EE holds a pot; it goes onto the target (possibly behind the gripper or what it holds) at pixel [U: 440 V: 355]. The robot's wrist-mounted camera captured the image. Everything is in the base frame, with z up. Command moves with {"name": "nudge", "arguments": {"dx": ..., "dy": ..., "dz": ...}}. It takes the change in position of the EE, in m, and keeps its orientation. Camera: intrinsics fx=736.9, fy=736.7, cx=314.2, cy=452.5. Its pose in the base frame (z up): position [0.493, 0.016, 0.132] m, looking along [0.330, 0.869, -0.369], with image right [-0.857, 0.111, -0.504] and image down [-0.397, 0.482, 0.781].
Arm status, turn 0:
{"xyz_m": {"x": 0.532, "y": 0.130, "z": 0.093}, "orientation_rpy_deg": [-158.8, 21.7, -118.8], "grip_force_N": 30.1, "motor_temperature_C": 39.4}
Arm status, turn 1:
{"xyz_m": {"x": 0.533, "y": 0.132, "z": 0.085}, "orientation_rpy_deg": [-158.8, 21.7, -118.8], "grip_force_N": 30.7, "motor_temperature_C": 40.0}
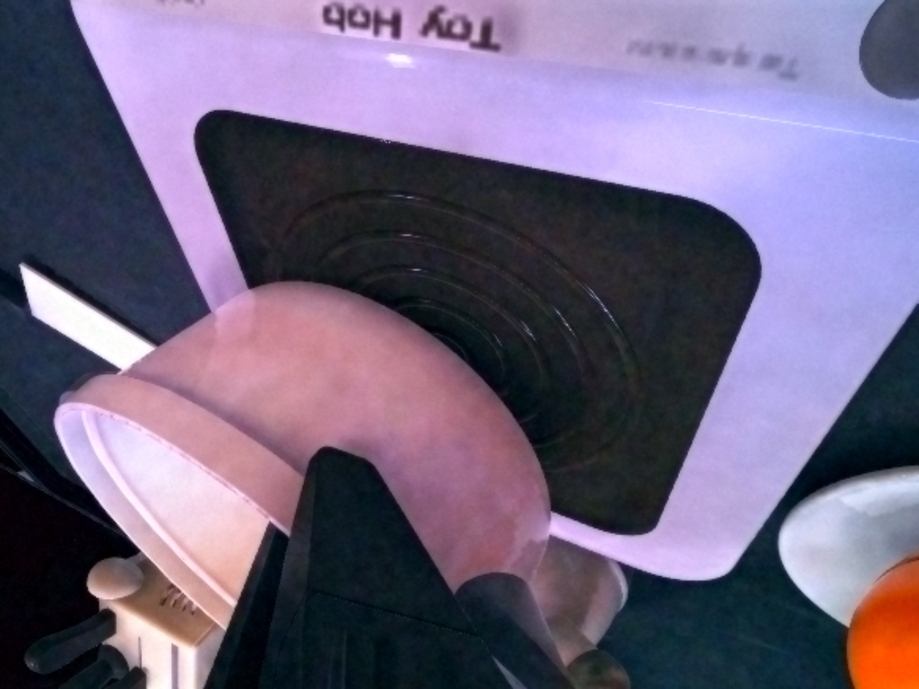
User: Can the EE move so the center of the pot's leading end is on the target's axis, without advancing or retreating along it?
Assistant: {"name": "nudge", "arguments": {"dx": -0.010, "dy": -0.025, "dz": 0.000}}
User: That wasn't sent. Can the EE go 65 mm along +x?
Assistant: {"name": "nudge", "arguments": {"dx": 0.065, "dy": 0.000, "dz": 0.000}}
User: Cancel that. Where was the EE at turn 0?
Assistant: {"x": 0.532, "y": 0.130, "z": 0.093}
